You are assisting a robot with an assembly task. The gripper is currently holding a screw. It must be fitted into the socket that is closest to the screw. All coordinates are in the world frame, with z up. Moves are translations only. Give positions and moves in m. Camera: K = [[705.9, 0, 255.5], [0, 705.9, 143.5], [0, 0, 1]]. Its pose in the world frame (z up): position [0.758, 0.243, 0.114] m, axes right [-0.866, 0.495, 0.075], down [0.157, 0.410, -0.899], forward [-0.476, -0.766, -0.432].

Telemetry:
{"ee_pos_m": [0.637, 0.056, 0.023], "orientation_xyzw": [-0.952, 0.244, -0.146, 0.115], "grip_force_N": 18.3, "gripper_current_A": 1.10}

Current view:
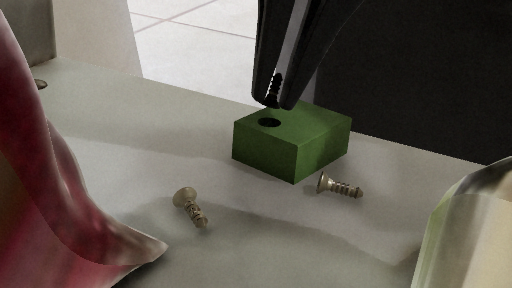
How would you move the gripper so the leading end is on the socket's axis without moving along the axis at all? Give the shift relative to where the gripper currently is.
[0.000, 0.000, 0.000]
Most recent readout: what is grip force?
18.3 N
